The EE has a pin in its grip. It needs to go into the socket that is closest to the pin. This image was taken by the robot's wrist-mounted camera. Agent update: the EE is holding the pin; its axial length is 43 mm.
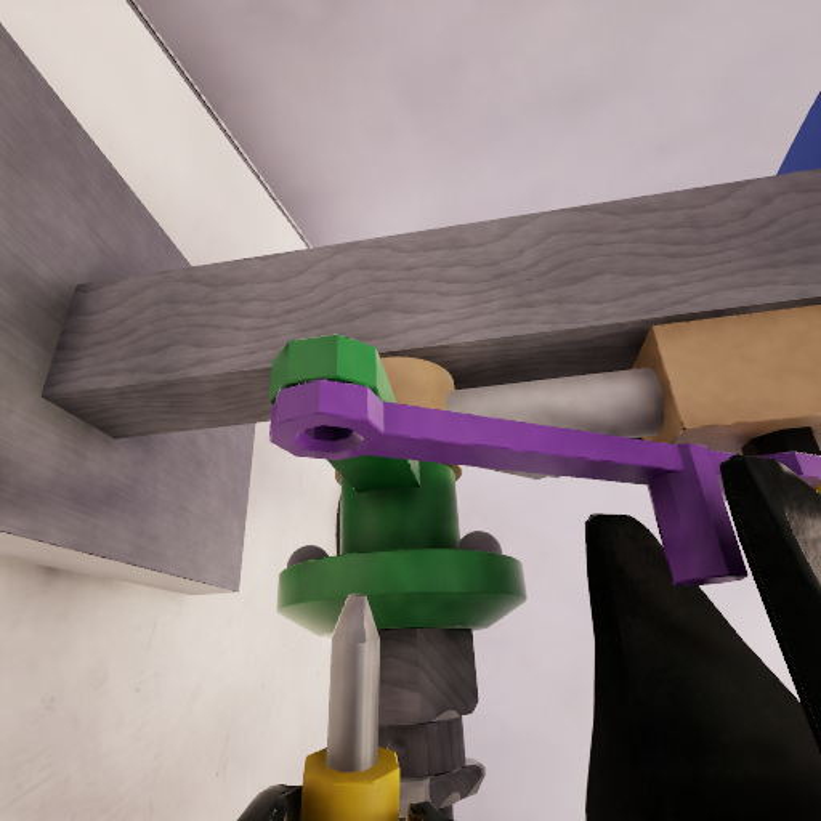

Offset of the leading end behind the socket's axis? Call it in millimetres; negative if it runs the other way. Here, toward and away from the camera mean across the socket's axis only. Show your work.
Leading end at (357, 594), socket at (328, 439)
Gap along the axis ≈ 23.5 mm
Pushed straight in, it lands at (357, 449)
Its miss has a component of 9.5 px away from the viewer
Scale that way ≈ 2.26 px/mm
Offset = 9.5 / 2.26 = 4.2 mm
So: 4.2
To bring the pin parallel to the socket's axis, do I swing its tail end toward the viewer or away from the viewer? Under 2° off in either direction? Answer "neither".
toward
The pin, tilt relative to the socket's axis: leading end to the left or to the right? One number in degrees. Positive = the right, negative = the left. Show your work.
Leading end at (357, 594)
20 mm back along its center line: (352, 744)
If it were straight, that would be at (356, 753)
The difference has a component of 3.4 px to the left
At about 7.34 px/mm, that's 3.4 / 7.34 = 0.5 mm
Its tail end leans asin(0.5 / 20) = 1° that way, so its leading end points to the right
So: 1
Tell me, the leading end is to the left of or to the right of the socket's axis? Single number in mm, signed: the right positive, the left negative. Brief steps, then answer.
Leading end at (357, 594), socket at (328, 439)
Gap along the axis ≈ 23.5 mm
Pushed straight in, it lands at (357, 449)
Its miss has a component of 29.2 px to the right
Scale that way ≈ 6.05 px/mm
Offset = 29.2 / 6.05 = 4.8 mm
So: 4.8
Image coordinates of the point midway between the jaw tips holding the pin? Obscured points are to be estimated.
(348, 782)
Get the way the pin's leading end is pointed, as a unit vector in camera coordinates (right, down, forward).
[0.01, -0.97, 0.25]
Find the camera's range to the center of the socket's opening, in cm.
8.3 cm
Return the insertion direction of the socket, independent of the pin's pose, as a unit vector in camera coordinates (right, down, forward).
[-0.04, -0.90, 0.43]
